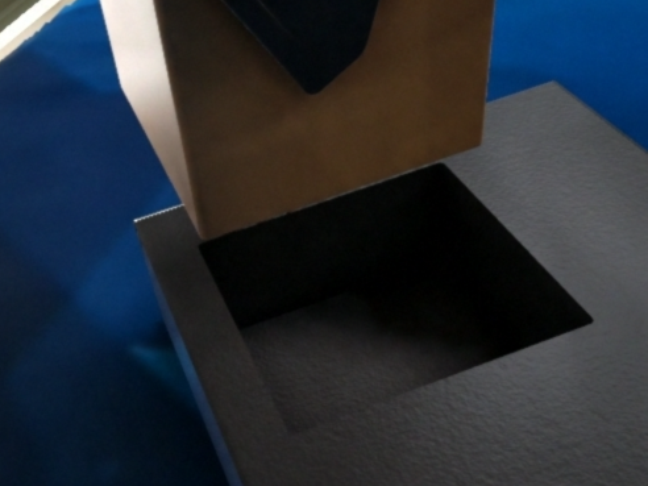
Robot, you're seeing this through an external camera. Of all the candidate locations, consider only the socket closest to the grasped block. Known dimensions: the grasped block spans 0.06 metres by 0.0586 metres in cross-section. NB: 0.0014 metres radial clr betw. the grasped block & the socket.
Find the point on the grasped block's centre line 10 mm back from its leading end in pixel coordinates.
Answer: (284, 76)
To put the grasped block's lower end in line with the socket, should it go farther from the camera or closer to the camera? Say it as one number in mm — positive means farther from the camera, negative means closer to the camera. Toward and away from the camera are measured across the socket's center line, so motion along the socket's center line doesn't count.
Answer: -26.6
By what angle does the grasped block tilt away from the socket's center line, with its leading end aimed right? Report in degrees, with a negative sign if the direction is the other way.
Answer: -3
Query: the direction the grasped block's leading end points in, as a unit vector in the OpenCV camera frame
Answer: [0.12, 0.69, 0.71]
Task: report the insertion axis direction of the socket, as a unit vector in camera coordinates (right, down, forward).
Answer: [0.17, 0.74, 0.65]
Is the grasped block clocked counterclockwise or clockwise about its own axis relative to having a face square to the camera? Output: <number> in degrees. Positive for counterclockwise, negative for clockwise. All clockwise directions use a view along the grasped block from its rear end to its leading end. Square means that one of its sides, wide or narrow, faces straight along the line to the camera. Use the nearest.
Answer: +20
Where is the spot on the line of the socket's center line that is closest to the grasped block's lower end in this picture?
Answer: (368, 178)
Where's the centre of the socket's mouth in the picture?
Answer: (376, 279)
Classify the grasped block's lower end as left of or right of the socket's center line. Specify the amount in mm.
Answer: left, 14.4 mm
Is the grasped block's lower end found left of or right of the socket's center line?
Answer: left
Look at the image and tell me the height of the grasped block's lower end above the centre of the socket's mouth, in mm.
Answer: 26.4 mm
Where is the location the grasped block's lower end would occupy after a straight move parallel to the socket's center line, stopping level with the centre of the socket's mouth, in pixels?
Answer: (302, 211)
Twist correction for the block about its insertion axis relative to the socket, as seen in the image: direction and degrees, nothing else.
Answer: clockwise 2°
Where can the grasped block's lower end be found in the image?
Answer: (288, 115)
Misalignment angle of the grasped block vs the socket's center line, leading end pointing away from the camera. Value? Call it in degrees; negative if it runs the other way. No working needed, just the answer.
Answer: +4
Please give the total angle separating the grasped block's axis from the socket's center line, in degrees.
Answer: 5 degrees
